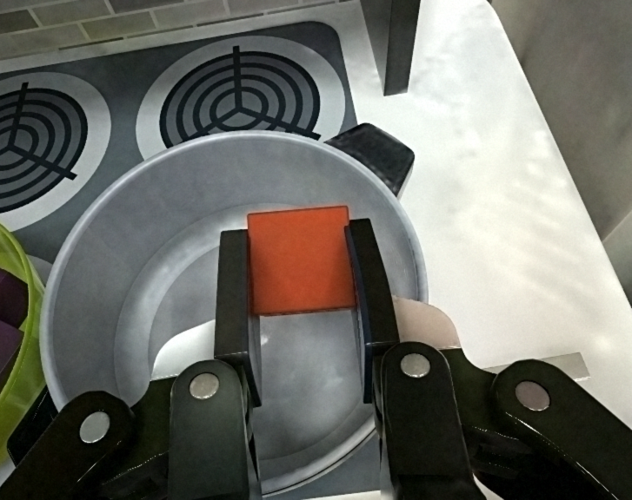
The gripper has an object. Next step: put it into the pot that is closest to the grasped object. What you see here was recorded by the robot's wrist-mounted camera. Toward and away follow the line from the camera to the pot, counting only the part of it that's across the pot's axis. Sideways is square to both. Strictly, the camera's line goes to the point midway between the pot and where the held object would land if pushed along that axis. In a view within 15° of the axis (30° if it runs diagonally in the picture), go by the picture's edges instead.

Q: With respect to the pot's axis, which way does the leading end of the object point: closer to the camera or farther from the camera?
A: farther

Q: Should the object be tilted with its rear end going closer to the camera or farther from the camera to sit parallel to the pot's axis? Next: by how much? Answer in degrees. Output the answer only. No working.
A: farther, 18°

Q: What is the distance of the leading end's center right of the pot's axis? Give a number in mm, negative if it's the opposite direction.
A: +22.2

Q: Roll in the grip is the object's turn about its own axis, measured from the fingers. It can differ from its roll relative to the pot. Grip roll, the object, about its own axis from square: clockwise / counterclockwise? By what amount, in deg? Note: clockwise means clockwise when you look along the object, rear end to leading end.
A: clockwise, 1°

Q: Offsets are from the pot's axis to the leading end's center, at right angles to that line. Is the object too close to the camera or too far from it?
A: Too close
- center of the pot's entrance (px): (227, 280)
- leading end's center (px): (303, 270)
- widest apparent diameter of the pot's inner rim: 383 px
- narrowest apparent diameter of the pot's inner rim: 338 px
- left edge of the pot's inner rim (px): (48, 356)
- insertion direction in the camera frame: [0.11, 0.45, 0.88]
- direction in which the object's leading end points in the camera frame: [0.04, 0.15, 0.99]
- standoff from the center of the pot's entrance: 13.0 mm
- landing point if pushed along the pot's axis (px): (308, 288)
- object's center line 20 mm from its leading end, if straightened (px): (295, 237)
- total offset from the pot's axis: 25.9 mm
